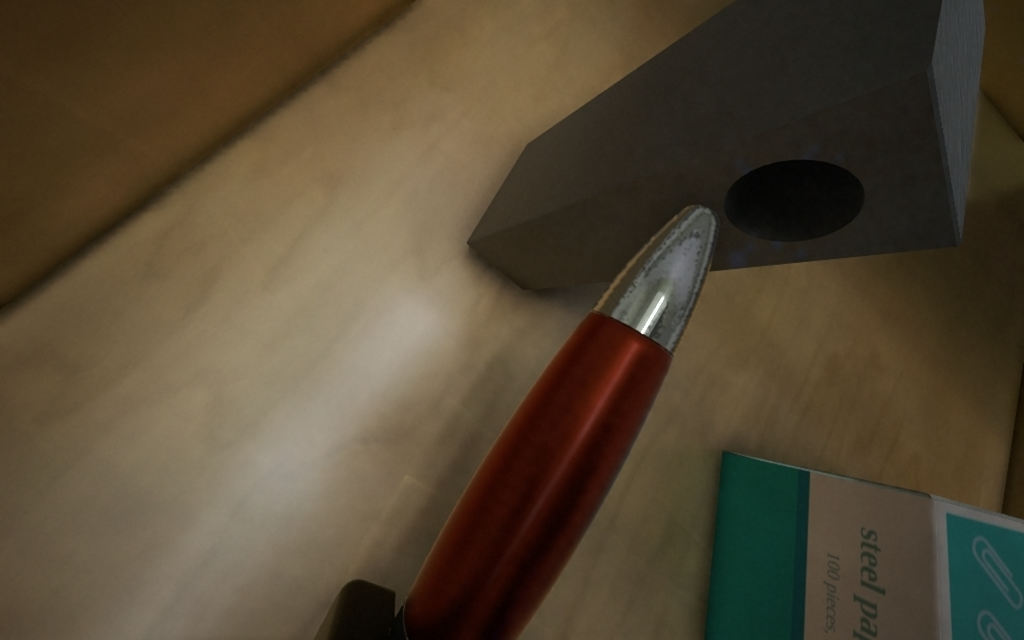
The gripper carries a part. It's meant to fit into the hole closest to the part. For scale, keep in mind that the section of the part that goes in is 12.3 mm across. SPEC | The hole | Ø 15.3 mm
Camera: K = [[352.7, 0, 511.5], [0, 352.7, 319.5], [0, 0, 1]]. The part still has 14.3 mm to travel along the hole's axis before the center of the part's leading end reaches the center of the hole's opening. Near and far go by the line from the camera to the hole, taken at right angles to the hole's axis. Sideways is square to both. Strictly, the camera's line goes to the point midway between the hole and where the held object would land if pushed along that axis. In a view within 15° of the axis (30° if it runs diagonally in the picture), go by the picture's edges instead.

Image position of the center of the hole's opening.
x=786, y=205

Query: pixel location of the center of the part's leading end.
x=703, y=213

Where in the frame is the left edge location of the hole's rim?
x=724, y=198

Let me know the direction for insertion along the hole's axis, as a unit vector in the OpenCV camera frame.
[0.45, -0.85, 0.28]

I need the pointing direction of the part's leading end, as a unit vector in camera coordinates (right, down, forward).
[0.52, -0.85, -0.02]

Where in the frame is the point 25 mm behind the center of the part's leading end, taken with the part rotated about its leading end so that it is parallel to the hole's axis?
x=618, y=432

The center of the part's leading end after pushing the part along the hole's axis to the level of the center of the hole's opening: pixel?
x=738, y=122

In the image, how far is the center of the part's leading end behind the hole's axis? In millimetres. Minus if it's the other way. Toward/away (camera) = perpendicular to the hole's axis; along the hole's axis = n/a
-12

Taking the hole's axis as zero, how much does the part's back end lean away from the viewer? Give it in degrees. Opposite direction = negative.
14
